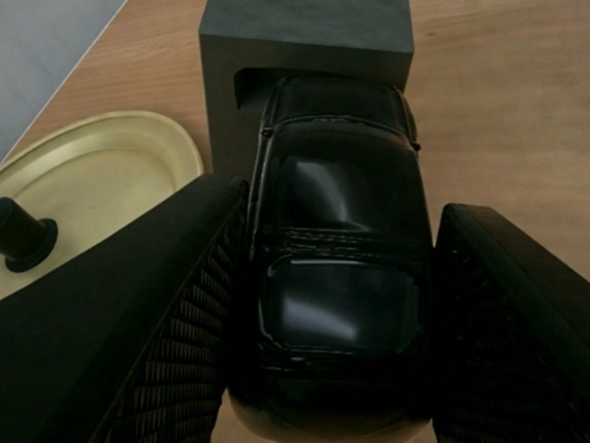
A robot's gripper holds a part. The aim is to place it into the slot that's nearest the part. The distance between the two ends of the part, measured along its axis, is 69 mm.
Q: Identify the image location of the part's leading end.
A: (338, 89)
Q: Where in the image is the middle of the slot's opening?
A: (299, 93)
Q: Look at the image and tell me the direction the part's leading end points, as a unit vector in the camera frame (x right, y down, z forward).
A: [0.03, -0.68, 0.74]
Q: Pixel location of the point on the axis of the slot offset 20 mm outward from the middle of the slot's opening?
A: (293, 162)
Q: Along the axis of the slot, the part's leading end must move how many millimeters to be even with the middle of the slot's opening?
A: 4.7 mm
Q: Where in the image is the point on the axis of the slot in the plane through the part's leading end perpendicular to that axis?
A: (298, 108)
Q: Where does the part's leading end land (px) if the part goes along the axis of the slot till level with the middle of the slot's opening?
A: (339, 74)
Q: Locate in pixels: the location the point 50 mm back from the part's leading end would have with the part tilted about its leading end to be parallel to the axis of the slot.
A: (332, 318)
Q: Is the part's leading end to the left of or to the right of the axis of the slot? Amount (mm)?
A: Right, 8.1 mm
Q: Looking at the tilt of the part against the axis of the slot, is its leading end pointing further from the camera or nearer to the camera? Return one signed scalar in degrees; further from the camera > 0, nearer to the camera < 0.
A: 5.4
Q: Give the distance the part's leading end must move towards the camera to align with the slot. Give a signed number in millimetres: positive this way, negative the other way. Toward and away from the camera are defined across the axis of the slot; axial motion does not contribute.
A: -6.1
